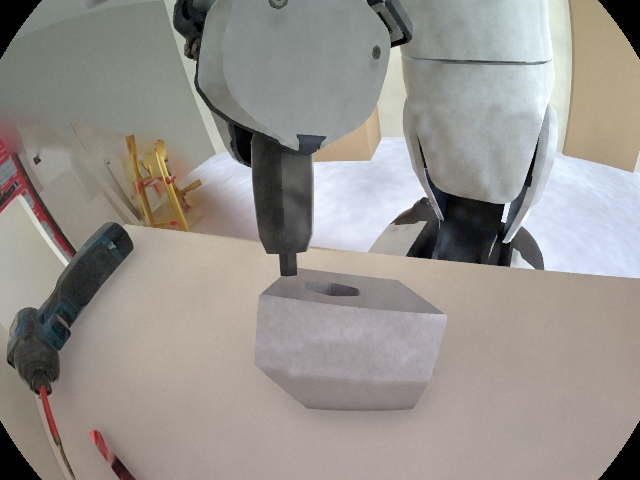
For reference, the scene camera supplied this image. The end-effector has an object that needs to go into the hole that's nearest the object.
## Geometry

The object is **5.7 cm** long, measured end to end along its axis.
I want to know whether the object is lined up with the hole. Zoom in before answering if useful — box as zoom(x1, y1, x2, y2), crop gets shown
zoom(130, 110, 360, 340)
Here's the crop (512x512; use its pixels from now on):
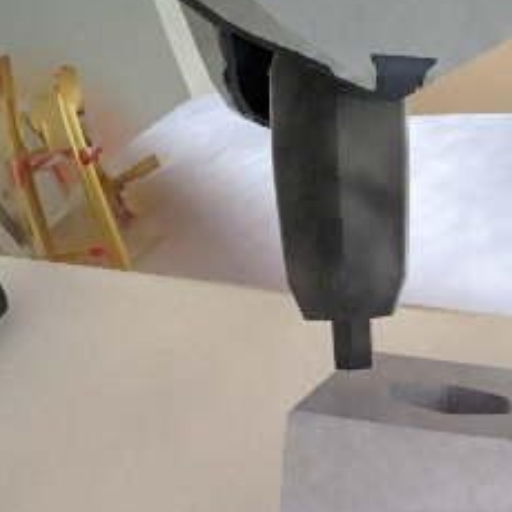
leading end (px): [354, 366]
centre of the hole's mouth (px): [449, 397]
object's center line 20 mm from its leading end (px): [345, 217]
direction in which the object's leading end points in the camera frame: [0.05, 1.00, 0.07]
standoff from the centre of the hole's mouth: 3.5 mm
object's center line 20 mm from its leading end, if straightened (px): [372, 218]
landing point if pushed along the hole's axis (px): [351, 391]

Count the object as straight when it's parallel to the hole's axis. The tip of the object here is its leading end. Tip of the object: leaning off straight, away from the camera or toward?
Away

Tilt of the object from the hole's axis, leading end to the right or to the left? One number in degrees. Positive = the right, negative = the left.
10

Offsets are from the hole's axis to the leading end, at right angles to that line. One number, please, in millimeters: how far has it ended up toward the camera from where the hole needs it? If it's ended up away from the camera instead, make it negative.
+3.9 mm

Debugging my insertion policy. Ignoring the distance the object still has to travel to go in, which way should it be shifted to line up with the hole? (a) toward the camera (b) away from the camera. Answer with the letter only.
b
